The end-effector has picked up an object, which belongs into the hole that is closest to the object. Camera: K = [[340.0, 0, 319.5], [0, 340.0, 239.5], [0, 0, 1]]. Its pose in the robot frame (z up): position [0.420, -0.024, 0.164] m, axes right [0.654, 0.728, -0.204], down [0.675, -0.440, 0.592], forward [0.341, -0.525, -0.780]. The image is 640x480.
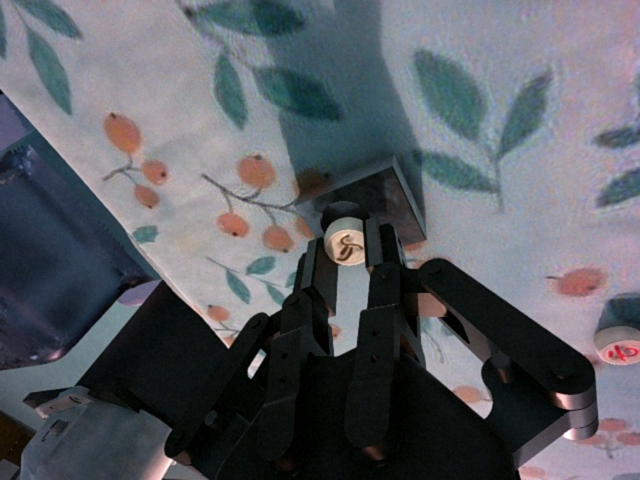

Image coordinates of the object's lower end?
(348, 235)
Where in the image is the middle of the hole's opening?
(345, 224)
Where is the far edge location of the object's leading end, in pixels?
(344, 253)
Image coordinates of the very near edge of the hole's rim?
(351, 202)
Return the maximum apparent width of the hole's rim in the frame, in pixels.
52
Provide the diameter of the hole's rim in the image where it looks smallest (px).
43
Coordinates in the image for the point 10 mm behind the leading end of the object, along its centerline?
(348, 247)
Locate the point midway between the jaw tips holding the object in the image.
(349, 250)
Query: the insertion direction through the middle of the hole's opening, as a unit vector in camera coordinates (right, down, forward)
[0.20, -0.59, 0.78]
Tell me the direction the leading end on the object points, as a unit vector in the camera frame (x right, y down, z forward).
[0.07, -0.61, 0.79]
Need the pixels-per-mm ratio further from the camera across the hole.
1.6
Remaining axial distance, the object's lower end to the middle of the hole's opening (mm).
4 mm
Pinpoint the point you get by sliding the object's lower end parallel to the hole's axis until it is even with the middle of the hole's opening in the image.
(349, 231)
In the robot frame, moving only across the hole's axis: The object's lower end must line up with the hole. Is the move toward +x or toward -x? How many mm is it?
5 mm -x
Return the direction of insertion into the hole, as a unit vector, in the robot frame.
[0.00, 0.00, -1.00]
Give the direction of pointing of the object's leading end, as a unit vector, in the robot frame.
[-0.10, -0.10, -0.99]
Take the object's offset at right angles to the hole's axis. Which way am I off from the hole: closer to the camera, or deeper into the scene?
Deeper into the scene.
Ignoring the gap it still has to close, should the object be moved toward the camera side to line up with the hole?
Yes
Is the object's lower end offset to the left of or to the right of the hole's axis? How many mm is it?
3 mm right
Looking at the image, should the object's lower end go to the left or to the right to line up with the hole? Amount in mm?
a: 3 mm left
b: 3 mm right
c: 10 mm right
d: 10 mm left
a
